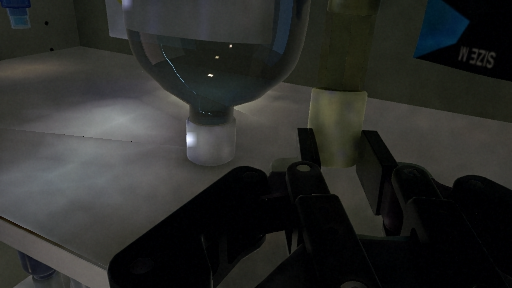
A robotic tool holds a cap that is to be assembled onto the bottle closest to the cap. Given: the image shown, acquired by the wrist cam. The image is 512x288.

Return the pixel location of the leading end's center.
(339, 89)
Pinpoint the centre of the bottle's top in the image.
(340, 83)
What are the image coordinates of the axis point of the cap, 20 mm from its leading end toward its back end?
(334, 131)
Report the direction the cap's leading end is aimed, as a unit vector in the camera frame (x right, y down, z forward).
[0.05, -0.97, -0.24]
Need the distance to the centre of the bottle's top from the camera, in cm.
17.1 cm
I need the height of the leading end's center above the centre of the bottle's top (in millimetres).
2.7
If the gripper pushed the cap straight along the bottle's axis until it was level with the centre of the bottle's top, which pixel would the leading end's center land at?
(340, 83)
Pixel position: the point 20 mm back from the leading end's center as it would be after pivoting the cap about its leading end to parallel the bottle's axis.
(333, 129)
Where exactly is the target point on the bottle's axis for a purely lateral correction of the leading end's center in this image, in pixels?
(339, 89)
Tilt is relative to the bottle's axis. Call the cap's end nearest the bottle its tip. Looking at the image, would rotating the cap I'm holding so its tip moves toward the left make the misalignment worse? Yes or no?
Yes
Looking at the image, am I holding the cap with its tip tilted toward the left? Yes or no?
Yes
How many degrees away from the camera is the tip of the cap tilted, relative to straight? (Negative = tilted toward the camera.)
11°
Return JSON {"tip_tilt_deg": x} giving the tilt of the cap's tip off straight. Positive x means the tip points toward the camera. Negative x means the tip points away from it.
{"tip_tilt_deg": -11}
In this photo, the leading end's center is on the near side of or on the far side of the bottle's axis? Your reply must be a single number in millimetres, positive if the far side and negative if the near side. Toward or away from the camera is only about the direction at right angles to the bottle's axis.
0.3
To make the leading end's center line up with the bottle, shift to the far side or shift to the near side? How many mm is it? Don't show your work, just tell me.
0.3 mm to the near side
